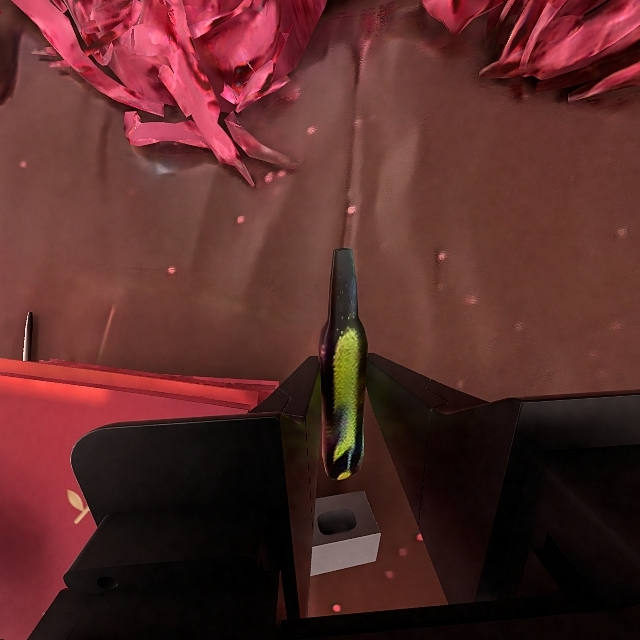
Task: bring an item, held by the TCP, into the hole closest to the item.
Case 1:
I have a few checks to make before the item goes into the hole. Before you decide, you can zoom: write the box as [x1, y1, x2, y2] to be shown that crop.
[280, 350, 510, 580]
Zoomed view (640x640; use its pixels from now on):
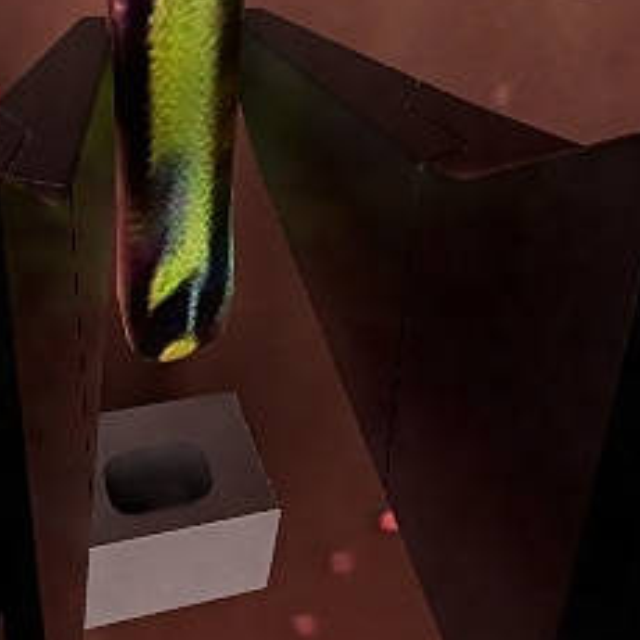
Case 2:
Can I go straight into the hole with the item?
Not yet. Tilt the item's back end 4° right and 7° farther from the camera, pivoting on its leading end. Then guide it straight in.
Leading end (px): (174, 347)
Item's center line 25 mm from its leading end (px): (175, 249)
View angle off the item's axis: 34°
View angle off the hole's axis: 34°
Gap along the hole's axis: 33.6 mm
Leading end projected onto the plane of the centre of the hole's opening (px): (160, 477)
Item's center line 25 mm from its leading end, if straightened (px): (187, 236)
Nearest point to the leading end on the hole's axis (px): (172, 345)
